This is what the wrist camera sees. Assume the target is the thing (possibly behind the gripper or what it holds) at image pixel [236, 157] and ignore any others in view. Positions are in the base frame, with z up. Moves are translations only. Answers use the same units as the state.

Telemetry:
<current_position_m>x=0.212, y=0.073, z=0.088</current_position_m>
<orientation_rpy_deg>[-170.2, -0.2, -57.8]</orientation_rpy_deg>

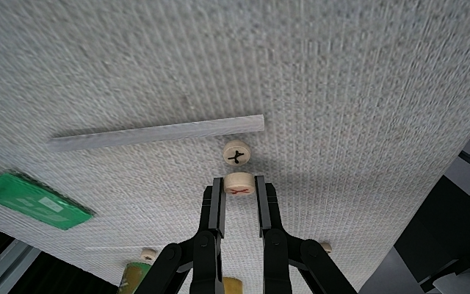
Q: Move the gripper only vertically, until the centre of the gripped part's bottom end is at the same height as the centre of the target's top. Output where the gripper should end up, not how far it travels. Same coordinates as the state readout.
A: x=0.212, y=0.073, z=0.064

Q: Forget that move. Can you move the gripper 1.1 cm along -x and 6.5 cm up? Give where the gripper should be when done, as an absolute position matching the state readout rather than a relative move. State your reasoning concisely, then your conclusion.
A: Now at x=0.212, y=0.073, z=0.088
Move by x=-0.011, y=0.000, z=0.065
x: 0.212 - 0.011 = 0.201
y: 0.073 + 0.000 = 0.073
z: 0.088 + 0.065 = 0.153
So: x=0.201, y=0.073, z=0.153
